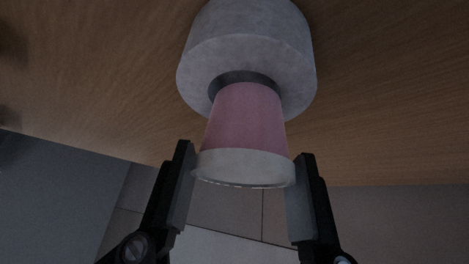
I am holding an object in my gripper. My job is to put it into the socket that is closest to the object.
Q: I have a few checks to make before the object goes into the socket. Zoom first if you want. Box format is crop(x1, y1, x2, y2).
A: crop(170, 40, 370, 240)
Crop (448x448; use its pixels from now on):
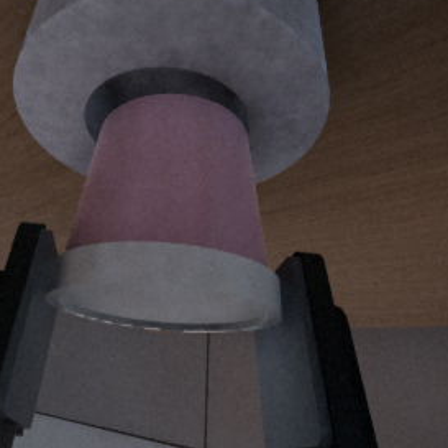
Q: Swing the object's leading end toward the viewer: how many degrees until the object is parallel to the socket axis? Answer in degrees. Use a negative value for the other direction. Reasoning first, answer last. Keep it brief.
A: Leading end at (172, 145)
50 mm back along its center line: (161, 313)
If it were straight, that would be at (158, 313)
The difference has a component of 0.2 px toward the viewer
At about 0.74 px/mm, that's 0.2 / 0.74 = 0.3 mm
Its back end leans asin(0.3 / 50) = 0° that way
Final answer: 0
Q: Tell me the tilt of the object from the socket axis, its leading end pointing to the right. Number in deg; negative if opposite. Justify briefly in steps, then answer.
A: Leading end at (172, 145)
50 mm back along its center line: (161, 313)
If it were straight, that would be at (158, 313)
The difference has a component of 2.7 px to the right
At about 4.07 px/mm, that's 2.7 / 4.07 = 0.7 mm
Its back end leans asin(0.7 / 50) = 1° that way, so its leading end points to the left
Final answer: -1
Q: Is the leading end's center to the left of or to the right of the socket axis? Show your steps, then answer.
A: Leading end at (172, 145), socket at (165, 129)
Gap along the axis ≈ 4.8 mm
Pushed straight in, it lands at (173, 132)
Its miss has a component of 8.7 px to the right
Scale that way ≈ 3.25 px/mm
Offset = 8.7 / 3.25 = 2.7 mm
Final answer: Right
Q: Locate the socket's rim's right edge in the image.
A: (247, 136)
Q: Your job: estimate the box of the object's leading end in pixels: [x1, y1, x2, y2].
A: [100, 93, 247, 181]
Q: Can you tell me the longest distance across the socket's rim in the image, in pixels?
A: 166 px
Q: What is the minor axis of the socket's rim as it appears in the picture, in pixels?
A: 104 px
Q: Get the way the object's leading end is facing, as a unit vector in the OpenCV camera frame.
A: [0.09, -0.90, 0.44]
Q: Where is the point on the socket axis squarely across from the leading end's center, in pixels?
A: (164, 142)
